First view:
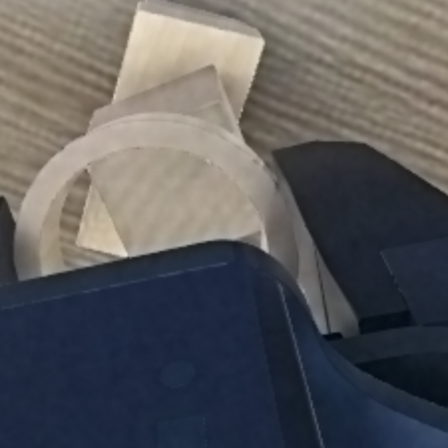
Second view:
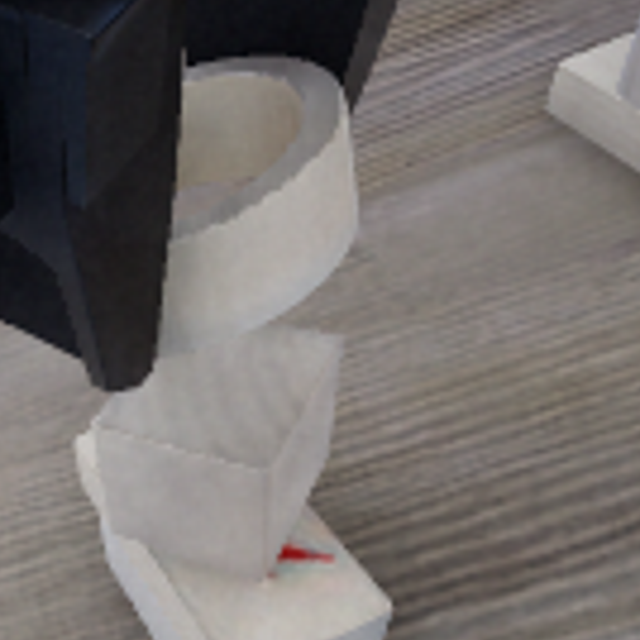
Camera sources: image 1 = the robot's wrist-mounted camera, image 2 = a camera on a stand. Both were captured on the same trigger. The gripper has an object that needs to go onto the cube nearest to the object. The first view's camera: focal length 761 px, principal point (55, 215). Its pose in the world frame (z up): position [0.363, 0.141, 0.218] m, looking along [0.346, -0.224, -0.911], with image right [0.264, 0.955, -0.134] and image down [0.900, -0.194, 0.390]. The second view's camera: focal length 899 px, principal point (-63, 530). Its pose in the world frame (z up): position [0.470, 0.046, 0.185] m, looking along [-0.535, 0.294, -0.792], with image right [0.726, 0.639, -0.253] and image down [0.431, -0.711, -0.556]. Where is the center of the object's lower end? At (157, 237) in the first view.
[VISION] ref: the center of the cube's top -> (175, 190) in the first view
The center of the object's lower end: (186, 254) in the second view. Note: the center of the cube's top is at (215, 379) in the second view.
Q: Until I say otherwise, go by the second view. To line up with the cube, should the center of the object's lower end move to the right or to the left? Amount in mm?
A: 3.5 mm right
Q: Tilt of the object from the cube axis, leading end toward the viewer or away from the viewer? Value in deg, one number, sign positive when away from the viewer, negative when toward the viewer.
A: -6.5
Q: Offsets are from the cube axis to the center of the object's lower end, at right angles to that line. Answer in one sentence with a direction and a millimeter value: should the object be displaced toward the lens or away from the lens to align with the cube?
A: It should be displaced 1.0 mm away from the lens.
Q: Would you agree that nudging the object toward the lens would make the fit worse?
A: Yes
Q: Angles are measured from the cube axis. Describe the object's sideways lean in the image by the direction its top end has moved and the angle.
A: Left, 10.6°
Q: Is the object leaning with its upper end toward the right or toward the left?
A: Its upper end is leaning toward the left.
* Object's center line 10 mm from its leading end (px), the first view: (153, 251)
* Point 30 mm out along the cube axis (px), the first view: (177, 258)
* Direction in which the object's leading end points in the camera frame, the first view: [0.20, -0.19, 0.96]
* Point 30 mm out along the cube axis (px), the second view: (213, 219)
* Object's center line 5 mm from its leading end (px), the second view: (178, 222)
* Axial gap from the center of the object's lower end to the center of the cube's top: 25.7 mm
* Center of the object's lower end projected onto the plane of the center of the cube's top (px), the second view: (192, 386)
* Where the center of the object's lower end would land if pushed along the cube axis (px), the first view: (159, 182)
